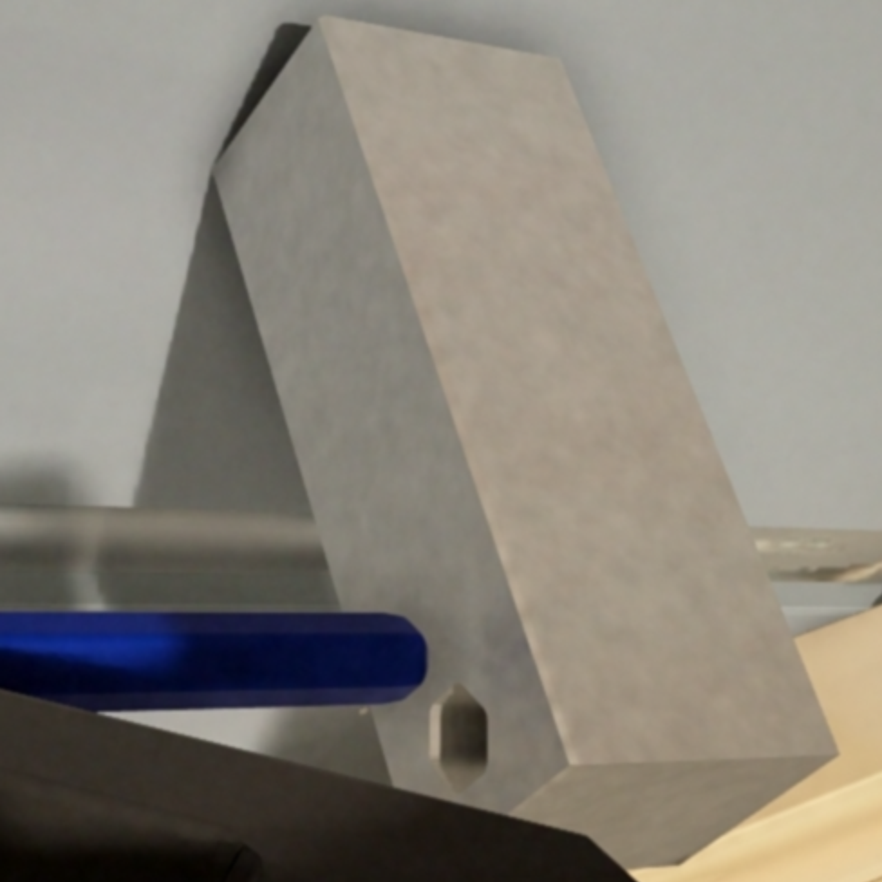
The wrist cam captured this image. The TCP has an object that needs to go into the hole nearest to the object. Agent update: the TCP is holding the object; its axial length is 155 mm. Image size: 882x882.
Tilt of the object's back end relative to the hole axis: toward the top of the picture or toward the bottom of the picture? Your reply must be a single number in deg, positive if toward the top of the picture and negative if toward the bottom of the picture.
0
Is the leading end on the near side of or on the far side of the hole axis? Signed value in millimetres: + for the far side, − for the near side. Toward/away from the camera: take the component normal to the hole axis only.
-1.7
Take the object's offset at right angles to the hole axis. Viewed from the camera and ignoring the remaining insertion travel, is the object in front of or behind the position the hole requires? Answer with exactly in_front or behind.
in_front
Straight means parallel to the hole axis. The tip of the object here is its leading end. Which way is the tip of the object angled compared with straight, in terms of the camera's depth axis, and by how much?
Away from the camera, 2°
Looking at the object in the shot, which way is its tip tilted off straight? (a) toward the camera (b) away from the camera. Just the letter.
b
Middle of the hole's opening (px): [458, 738]
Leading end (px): [414, 658]
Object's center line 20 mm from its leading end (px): [177, 660]
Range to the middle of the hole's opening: 16.5 cm
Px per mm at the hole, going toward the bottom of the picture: 13.5
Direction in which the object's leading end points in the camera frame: [0.82, 0.05, 0.57]
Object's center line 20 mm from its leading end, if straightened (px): [173, 659]
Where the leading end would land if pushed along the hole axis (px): [469, 657]
